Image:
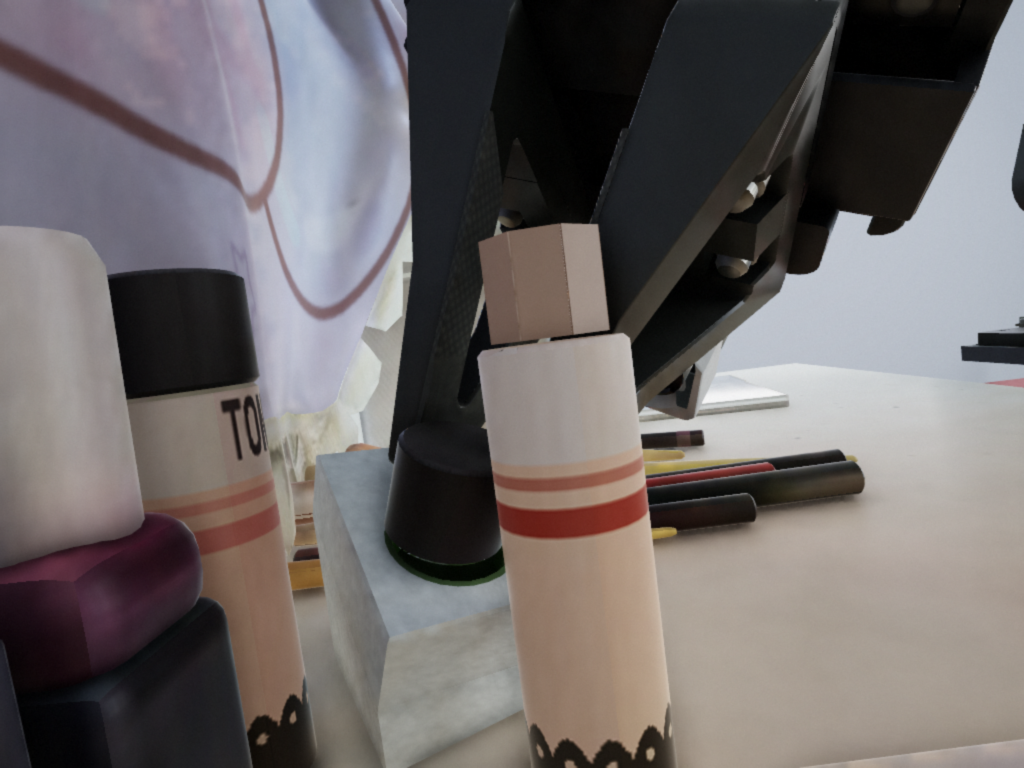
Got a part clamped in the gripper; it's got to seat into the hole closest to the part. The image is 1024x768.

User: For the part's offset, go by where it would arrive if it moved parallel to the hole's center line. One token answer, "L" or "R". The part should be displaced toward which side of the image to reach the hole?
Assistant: R
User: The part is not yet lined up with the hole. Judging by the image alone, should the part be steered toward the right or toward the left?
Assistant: Toward the right
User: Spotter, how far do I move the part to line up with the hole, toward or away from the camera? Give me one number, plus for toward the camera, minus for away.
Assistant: -1.6 mm
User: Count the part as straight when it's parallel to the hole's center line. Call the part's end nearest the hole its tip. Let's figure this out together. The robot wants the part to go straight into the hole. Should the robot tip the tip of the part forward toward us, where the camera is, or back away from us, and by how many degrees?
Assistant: Back away from us, 8 degrees.
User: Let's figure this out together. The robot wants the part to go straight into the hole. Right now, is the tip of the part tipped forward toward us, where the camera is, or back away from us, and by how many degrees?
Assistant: Forward toward us, 8 degrees.
